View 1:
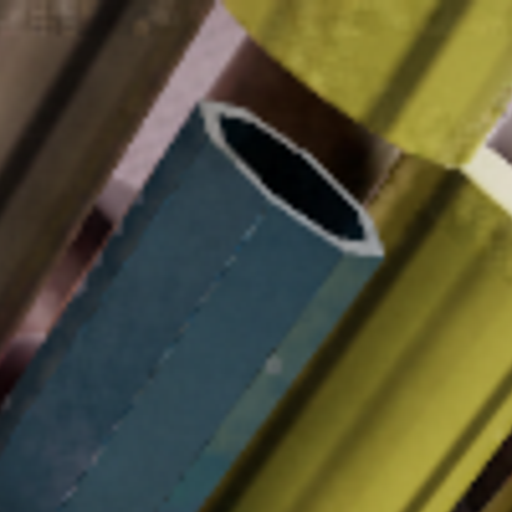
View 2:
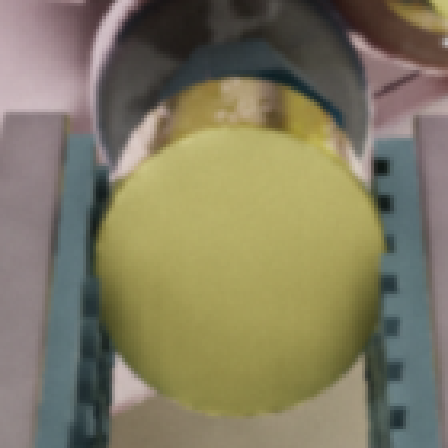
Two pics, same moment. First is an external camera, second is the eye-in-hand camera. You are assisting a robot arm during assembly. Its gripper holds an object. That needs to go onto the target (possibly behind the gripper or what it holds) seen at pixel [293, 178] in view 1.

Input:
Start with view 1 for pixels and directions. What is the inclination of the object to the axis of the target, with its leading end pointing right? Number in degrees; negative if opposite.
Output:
3
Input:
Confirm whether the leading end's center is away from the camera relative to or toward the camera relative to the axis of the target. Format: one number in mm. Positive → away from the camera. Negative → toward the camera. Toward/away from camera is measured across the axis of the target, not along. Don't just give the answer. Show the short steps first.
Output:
Leading end at (339, 68), target at (293, 178)
Gap along the axis ≈ 8.2 mm
Pushed straight on, it lands at (268, 172)
Its miss has a component of 11.0 px toward the camera
Scale that way ≈ 3.75 px/mm
Offset = 11.0 / 3.75 = 2.9 mm
So: -2.9
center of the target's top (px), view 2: (259, 160)
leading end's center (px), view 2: (238, 202)
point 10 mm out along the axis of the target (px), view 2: (267, 175)
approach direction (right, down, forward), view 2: [-0.11, -0.05, 0.99]
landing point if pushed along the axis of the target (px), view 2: (232, 188)
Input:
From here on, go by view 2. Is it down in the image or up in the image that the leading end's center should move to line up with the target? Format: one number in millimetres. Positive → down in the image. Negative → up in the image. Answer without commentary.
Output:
-2.5
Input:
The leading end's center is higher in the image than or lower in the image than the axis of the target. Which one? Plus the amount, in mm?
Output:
lower, 2.5 mm
